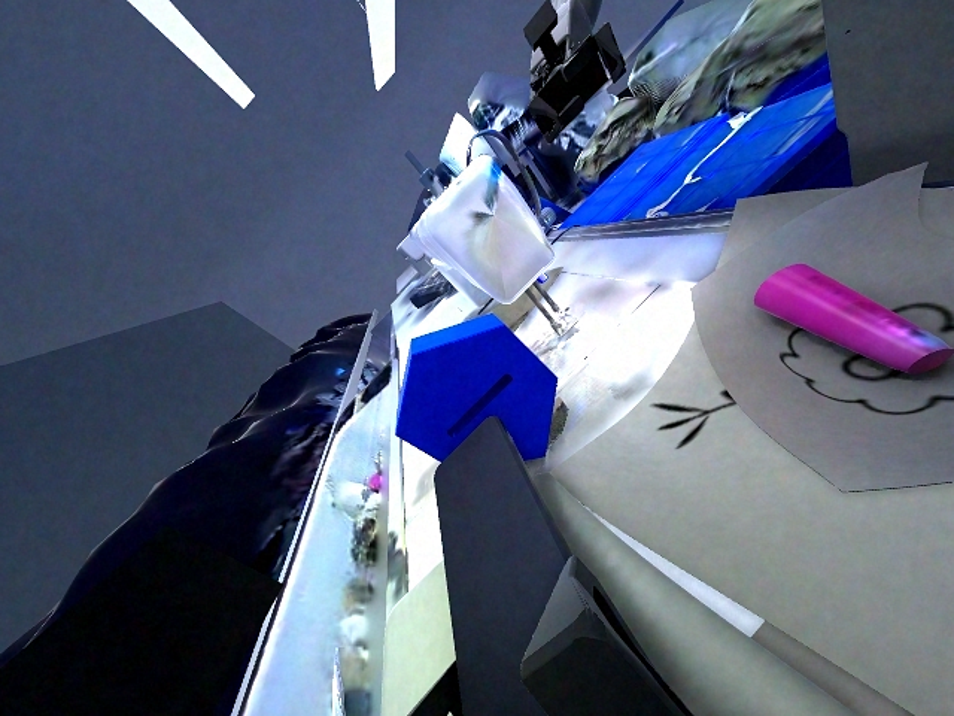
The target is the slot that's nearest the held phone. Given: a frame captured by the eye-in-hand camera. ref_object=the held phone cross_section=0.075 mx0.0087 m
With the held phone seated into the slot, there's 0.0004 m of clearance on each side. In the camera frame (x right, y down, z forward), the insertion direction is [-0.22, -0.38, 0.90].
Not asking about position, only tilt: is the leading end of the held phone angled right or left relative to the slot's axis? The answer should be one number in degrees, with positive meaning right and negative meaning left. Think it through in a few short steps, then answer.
Leading end at (465, 443)
50 mm back along its center line: (479, 493)
If it were straight, that would be at (478, 492)
The difference has a component of 0.4 px right
At about 1.52 px/mm, that's 0.4 / 1.52 = 0.3 mm
Its rear end leans asin(0.3 / 50) = 0° that way
So: 0
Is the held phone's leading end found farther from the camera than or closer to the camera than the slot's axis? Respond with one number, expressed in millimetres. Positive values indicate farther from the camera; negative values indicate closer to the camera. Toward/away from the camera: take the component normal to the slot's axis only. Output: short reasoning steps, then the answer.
Leading end at (465, 443), slot at (479, 406)
Gap along the axis ≈ 18.7 mm
Pushed straight in, it lands at (461, 429)
Its miss has a component of 15.4 px farther from the camera
Scale that way ≈ 0.93 px/mm
Offset = 15.4 / 0.93 = 16.6 mm
So: 16.6
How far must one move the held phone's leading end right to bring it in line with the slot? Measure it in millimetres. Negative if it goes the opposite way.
21.6
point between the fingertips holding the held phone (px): (522, 621)
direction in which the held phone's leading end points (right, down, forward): [-0.23, -0.40, 0.89]
